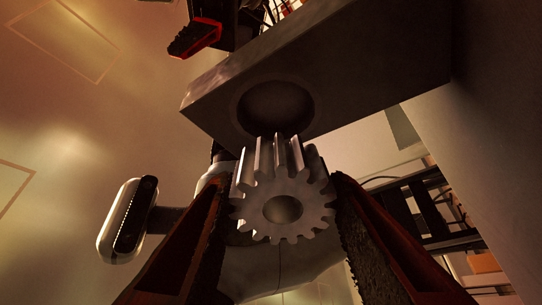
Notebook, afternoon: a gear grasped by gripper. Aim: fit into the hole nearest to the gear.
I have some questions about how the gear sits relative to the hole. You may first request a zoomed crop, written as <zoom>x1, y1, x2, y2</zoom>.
<zoom>170, 10, 450, 290</zoom>
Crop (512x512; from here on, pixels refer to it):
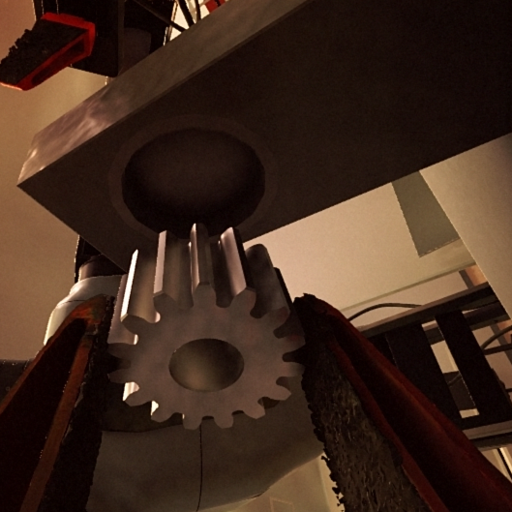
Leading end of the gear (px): [201, 294]
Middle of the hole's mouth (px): [193, 191]
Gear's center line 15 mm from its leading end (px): [204, 333]
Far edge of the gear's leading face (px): [205, 353]
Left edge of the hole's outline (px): [121, 195]
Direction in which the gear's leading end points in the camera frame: [-0.01, -0.52, 0.86]
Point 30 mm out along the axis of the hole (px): [197, 263]
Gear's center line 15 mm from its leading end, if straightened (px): [204, 347]
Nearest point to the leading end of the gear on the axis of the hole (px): [199, 293]
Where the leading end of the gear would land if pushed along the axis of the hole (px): [194, 192]

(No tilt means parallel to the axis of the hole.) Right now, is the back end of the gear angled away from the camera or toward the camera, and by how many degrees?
Toward the camera, 20 degrees

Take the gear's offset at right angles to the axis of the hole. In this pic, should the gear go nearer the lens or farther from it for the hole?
Nearer

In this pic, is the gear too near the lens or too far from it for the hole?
Too far
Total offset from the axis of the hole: 0.08 cm
